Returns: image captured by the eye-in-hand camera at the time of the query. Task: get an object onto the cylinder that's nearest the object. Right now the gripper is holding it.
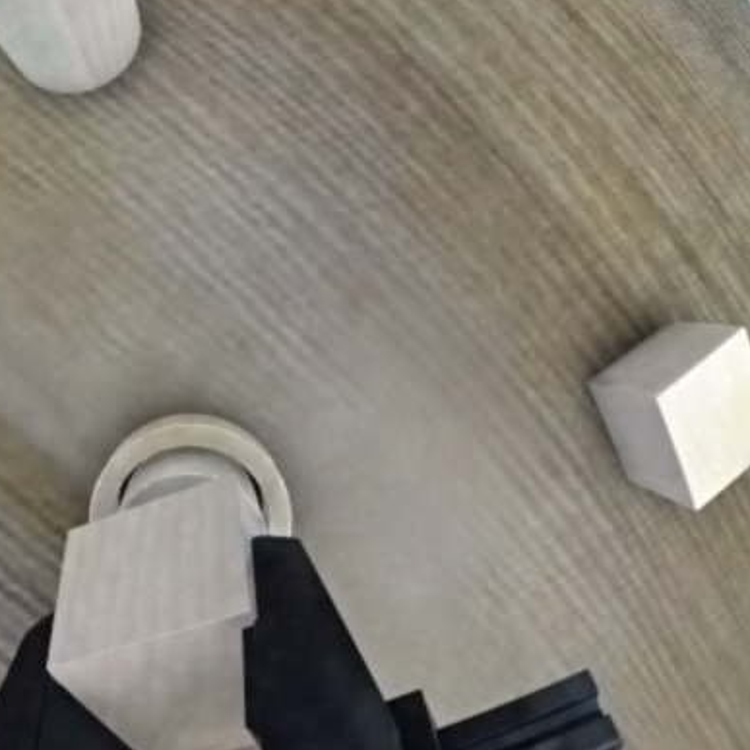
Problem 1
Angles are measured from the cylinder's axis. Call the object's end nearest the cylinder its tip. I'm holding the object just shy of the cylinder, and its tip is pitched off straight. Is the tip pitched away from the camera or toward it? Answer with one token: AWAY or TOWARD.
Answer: TOWARD

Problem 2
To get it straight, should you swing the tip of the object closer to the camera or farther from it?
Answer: farther

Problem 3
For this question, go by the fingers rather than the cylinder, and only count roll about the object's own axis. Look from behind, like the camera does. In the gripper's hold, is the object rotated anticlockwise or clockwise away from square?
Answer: It's rotated clockwise by 5 degrees.

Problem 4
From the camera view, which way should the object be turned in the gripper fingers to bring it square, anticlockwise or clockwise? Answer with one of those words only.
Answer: anticlockwise

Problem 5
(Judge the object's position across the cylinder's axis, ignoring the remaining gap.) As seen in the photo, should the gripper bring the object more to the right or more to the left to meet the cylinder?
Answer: It should bring it more to the right.

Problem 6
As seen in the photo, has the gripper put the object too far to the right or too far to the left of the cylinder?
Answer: It has put it too far to the left.

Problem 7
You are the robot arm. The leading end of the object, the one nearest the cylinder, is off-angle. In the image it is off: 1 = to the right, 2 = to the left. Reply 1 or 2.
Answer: 2

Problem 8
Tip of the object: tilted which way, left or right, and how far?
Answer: 3° to the left
